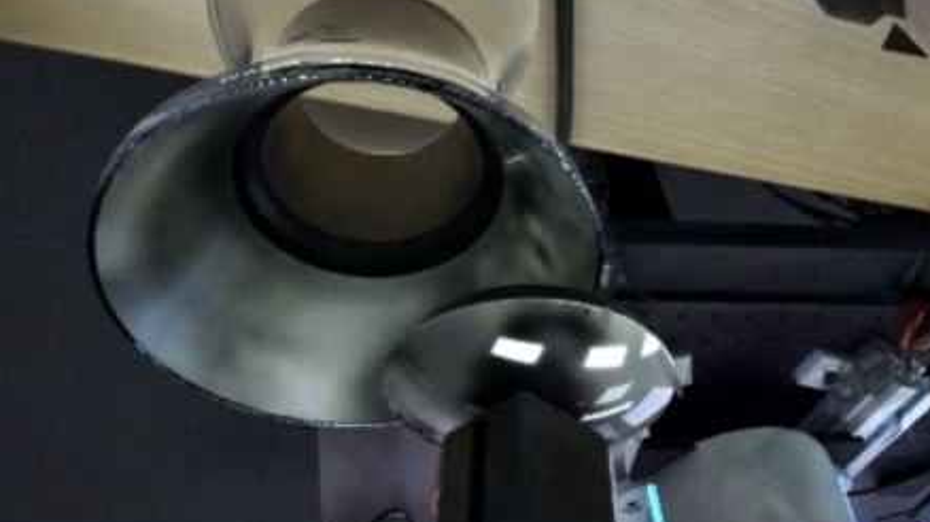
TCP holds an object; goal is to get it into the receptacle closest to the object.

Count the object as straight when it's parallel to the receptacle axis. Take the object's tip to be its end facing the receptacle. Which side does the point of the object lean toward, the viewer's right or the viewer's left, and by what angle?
The viewer's right, 6.5°
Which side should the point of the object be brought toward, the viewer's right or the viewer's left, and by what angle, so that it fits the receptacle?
The viewer's left, 6.5°
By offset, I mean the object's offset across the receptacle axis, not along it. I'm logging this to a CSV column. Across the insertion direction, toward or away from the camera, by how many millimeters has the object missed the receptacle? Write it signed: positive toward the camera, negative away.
-15.5
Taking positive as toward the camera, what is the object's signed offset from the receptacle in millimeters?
-15.5 mm
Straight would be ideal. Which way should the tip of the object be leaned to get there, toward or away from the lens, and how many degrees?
Away from the lens, 4.8°
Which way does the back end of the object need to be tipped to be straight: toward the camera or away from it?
The back end needs to be tipped toward the camera.
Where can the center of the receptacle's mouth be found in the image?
(361, 283)
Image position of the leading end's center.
(530, 355)
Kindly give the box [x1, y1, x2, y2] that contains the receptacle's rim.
[95, 79, 590, 422]
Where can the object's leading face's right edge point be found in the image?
(650, 358)
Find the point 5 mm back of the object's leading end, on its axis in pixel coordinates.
(530, 379)
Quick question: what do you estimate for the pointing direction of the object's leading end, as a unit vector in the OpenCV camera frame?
[-0.04, -0.68, 0.73]
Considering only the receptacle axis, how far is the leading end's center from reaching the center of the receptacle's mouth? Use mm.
5.4 mm
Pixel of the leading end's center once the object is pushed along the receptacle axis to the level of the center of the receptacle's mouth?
(527, 333)
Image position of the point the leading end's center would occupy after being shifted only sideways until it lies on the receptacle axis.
(359, 307)
